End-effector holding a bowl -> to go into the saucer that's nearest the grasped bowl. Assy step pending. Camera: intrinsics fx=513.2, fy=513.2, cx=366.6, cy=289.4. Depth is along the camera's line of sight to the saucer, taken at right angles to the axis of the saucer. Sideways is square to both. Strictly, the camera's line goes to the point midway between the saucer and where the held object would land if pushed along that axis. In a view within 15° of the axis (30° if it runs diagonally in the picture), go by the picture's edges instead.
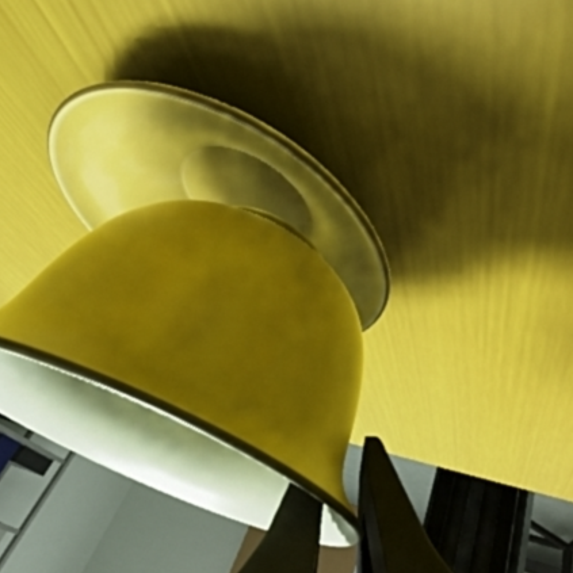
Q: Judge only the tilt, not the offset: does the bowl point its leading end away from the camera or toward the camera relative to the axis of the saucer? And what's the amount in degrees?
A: toward, 1°
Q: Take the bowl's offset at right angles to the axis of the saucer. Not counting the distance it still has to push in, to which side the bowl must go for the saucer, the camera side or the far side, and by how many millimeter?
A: To the far side, 11.1 mm.
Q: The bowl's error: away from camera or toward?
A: Toward the camera.
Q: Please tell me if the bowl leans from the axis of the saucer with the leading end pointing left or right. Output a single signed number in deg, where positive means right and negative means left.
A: 0
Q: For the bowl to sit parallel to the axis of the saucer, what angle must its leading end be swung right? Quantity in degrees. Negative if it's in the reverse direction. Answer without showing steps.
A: 0
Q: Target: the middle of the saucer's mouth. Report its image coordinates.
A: x=219, y=246
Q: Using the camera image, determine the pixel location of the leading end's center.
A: x=266, y=251
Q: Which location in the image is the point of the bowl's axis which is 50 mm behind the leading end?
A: x=166, y=432
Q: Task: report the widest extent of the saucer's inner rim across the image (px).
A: 365 px
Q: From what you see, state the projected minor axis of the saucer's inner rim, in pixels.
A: 182 px
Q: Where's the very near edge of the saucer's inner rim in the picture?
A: x=272, y=143
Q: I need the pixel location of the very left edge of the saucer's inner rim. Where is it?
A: x=53, y=151
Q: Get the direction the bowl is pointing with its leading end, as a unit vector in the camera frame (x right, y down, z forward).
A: [0.31, -0.79, 0.53]
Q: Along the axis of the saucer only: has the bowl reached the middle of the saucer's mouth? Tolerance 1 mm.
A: yes
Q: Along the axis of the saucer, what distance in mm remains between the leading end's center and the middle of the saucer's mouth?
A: 0.8 mm
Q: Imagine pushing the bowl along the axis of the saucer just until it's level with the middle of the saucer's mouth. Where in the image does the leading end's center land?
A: x=267, y=249
